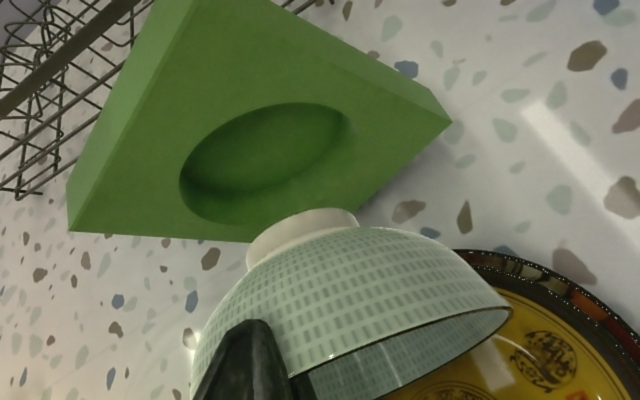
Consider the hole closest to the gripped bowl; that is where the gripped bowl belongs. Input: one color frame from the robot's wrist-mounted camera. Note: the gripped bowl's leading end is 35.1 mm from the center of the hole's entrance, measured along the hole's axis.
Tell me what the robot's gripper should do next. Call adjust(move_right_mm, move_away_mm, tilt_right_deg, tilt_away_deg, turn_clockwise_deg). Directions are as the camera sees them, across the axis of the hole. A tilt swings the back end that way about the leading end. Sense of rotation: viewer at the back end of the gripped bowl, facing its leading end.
adjust(-0.5, -3.4, 0, 1, 0)
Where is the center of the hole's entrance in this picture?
x=274, y=172
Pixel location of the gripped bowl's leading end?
x=302, y=242
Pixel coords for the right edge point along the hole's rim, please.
x=359, y=140
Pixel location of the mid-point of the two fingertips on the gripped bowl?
x=236, y=349
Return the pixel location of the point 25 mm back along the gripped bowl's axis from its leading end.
x=324, y=297
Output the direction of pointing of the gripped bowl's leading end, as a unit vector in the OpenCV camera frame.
[-0.35, -0.78, 0.51]
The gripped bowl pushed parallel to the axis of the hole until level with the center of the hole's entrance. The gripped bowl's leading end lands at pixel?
x=276, y=176
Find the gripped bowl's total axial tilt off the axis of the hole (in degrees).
1
